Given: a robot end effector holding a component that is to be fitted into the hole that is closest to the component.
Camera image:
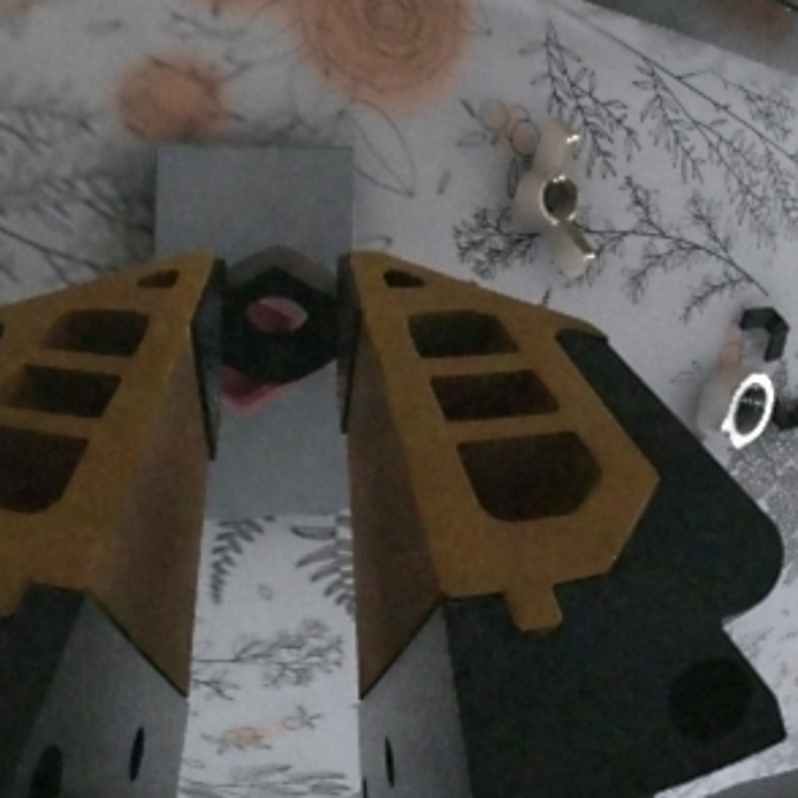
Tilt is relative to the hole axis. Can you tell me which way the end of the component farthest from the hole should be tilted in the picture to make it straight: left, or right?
Right

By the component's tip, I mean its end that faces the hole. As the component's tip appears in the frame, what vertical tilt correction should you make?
Tip tilted down

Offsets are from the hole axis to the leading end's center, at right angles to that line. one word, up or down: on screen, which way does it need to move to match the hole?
down
